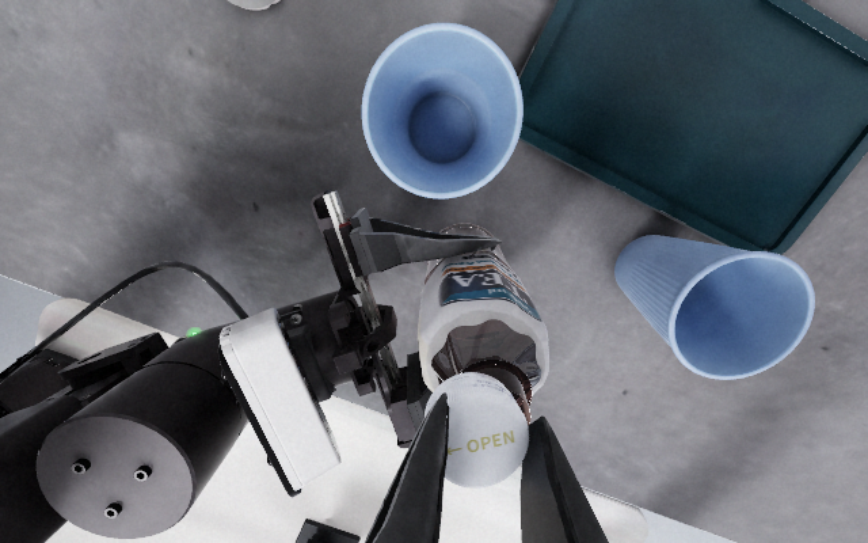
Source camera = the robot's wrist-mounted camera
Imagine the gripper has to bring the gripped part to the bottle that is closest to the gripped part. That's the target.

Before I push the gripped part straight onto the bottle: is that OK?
No. Tilt the gripped part's back end 8.0 deg left and 9.5 deg farther from the camera, pivoting on its leading end. Shift the gripped part 8.5 mm right and 8.3 mm farther from the camera. Then guide it straight on.
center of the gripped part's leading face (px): (470, 415)
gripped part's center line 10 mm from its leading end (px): (476, 432)
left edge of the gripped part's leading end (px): (424, 425)
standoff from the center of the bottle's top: 7.0 mm
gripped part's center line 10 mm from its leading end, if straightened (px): (472, 438)
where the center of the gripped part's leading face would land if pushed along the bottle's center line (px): (468, 402)
